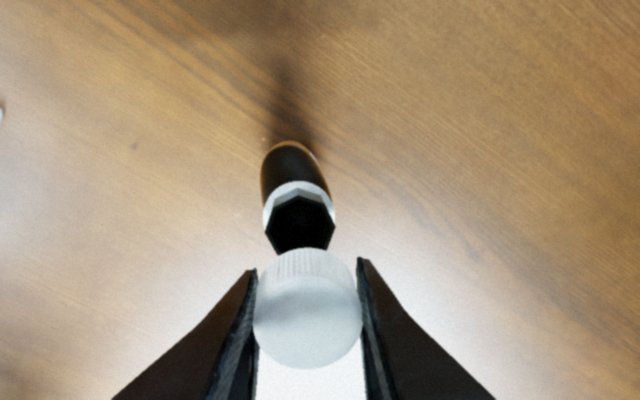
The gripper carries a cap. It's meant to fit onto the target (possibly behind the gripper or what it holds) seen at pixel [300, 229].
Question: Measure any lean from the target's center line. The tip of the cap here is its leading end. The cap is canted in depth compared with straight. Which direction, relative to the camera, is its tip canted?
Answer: Toward the camera
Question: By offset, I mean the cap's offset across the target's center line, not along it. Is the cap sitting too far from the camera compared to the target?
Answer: Yes
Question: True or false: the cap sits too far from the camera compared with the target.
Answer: True
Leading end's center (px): [306, 292]
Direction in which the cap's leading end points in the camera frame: [-0.08, -0.27, 0.96]
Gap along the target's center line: 18.1 mm
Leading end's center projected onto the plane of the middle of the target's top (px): [304, 267]
